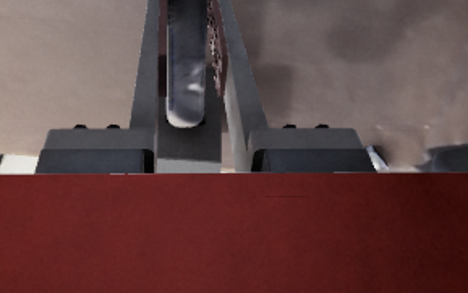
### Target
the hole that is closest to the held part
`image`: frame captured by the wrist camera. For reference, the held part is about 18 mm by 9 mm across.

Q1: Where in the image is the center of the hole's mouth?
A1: (185, 116)

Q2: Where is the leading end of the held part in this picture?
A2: (184, 122)

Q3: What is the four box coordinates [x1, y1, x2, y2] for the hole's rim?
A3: [163, 107, 206, 125]

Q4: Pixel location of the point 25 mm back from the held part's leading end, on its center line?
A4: (185, 80)

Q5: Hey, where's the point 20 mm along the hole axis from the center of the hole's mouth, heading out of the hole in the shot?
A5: (185, 83)

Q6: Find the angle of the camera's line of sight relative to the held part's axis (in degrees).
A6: 51°

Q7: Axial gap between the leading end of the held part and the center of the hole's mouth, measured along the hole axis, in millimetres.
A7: 2.6 mm

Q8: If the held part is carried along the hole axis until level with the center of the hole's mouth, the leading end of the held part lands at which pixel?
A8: (184, 127)

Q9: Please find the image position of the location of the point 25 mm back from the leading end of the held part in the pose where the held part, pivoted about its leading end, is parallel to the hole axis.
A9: (184, 80)

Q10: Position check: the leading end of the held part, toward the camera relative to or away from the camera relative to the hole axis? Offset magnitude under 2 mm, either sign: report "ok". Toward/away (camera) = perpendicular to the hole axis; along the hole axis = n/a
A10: Toward

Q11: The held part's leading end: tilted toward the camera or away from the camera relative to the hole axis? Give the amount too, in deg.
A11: 0°
